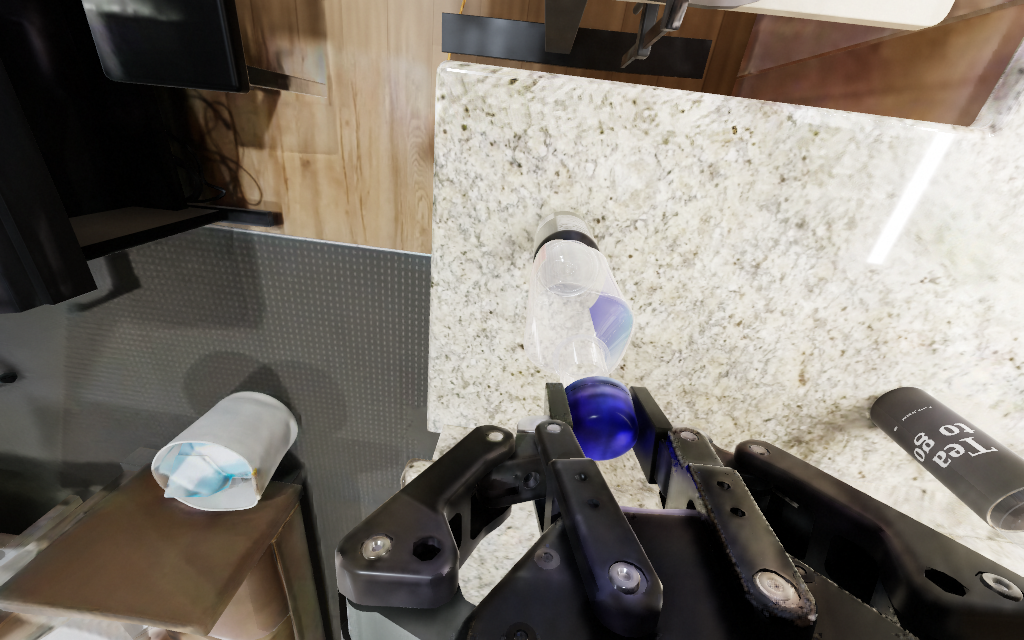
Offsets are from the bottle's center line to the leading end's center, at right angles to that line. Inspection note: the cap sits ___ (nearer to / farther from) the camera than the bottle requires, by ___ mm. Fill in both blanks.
Nearer to, 12.4 mm
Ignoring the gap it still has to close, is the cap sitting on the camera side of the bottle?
Yes
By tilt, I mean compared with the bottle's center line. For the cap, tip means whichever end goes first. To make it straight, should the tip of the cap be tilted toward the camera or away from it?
The tip should be tilted 9° away from the camera.
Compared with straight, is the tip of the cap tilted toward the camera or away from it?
The tip is tilted 9° toward the camera.
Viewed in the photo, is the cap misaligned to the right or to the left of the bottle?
Right
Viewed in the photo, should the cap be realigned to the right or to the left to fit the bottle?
Left
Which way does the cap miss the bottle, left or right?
right
